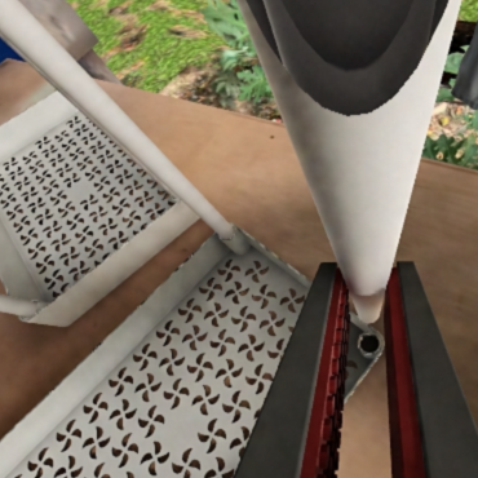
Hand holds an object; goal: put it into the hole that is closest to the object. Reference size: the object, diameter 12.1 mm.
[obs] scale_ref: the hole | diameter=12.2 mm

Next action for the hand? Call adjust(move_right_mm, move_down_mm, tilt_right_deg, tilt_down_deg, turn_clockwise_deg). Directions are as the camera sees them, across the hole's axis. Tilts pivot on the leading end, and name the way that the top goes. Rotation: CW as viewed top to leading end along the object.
adjust(-0.9, 12.0, -1, -7, 0)
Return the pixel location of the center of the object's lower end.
(368, 312)
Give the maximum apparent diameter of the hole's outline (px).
19 px
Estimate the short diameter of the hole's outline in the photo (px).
18 px
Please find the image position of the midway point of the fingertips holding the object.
(366, 300)
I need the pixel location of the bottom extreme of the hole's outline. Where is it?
(369, 352)
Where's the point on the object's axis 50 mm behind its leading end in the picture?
(367, 294)
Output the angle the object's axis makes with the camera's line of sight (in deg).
8°
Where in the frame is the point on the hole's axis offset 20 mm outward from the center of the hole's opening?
(368, 338)
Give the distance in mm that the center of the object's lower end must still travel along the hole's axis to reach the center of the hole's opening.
Can't tell exactly when looking along the axis: about 20 to 38 mm. A side view would settle it.
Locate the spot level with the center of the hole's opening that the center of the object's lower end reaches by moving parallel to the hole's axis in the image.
(370, 325)
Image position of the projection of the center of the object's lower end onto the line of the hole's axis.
(367, 334)
